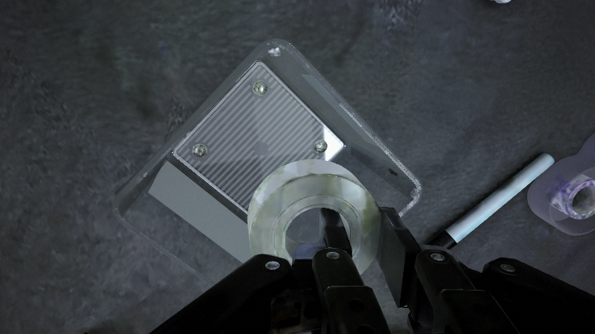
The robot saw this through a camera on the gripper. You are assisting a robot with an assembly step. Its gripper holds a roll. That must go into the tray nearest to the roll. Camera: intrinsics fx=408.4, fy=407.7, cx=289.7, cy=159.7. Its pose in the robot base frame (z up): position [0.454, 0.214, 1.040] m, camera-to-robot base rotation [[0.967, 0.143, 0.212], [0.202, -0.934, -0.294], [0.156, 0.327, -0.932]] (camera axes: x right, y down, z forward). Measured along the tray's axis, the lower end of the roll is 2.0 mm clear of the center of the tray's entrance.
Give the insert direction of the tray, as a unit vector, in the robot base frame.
[0.00, 0.00, -1.00]

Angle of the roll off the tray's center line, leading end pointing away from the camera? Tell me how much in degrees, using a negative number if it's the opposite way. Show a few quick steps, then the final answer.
If it were straight, the roll would be seen about 30° from end-on
It's seen about 28° from end-on
Its rear end leans 30 - 28 = 2° nearer to the camera, so its leading end points further from the camera
=> +2

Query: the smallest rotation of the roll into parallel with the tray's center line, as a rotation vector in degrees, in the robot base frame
[1, 1, 0]

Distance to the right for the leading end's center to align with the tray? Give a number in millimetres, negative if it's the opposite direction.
-11.2

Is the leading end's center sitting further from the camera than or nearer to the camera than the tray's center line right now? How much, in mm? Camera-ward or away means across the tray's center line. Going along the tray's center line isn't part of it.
Further, 12.1 mm

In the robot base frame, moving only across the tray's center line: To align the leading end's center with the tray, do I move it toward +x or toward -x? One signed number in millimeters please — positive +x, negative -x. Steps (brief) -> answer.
Move to the right ≈ -11.2 mm, along [0.86, 0.50, 0.00]
Move further from the camera ≈ -12.1 mm, along [0.50, -0.86, 0.00]
x: -11.2 × 0.86 + -12.1 × 0.5 = -15.7 mm
=> -15.7

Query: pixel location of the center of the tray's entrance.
(275, 200)

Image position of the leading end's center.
(309, 216)

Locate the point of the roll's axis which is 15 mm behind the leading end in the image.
(316, 232)

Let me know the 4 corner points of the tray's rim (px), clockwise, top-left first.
(274, 36), (423, 191), (276, 326), (110, 209)

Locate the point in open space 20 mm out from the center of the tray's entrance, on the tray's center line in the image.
(282, 221)

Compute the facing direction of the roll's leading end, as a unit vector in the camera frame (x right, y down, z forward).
[-0.15, -0.31, 0.94]

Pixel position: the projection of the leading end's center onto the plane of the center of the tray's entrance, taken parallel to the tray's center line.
(308, 214)
